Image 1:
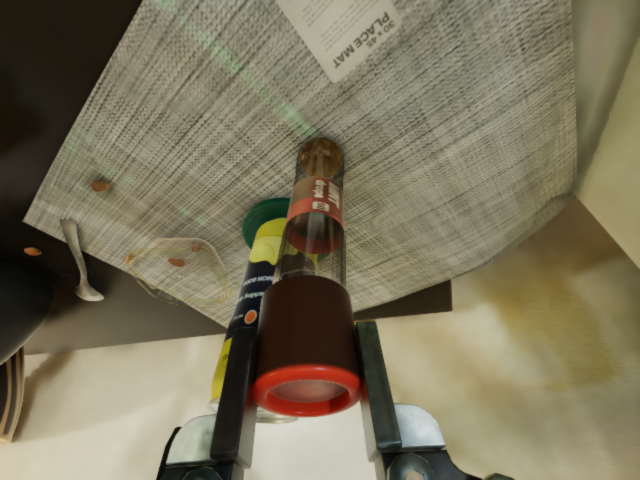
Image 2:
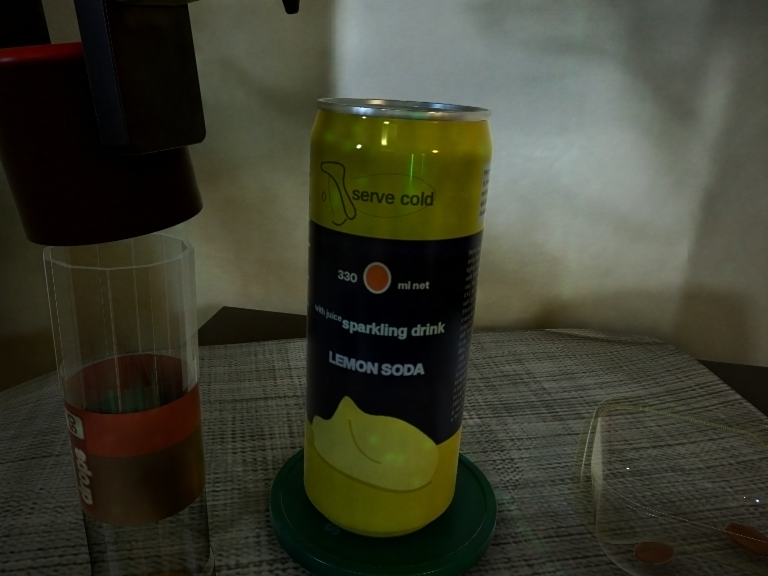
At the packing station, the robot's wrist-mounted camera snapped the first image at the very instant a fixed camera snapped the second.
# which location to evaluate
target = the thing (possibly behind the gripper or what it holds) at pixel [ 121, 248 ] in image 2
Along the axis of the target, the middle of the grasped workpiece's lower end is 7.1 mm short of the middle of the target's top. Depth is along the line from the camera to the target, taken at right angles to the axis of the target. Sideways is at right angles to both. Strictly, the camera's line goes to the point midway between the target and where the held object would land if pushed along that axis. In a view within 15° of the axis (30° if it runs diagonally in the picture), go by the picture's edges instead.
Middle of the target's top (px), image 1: (308, 291)
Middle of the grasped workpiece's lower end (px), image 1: (306, 304)
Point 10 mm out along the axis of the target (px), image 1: (306, 311)
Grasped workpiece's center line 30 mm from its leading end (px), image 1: (306, 375)
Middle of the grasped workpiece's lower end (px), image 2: (118, 219)
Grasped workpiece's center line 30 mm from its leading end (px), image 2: (84, 84)
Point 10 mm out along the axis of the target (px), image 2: (117, 206)
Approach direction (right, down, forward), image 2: [-0.06, 0.94, 0.33]
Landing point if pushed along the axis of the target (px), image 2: (121, 248)
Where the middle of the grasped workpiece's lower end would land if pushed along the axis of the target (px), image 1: (307, 290)
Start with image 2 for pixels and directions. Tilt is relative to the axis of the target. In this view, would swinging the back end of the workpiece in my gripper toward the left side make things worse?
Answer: Yes
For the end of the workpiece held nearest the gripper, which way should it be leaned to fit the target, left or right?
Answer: right
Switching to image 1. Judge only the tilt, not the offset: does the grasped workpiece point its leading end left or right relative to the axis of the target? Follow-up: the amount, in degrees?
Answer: Left, 5°
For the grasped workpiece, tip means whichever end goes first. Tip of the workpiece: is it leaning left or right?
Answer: Left.
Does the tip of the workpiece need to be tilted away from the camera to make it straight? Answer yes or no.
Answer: no
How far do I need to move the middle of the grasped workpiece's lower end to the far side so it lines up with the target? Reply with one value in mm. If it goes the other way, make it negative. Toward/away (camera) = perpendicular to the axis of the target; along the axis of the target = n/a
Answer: 0.2
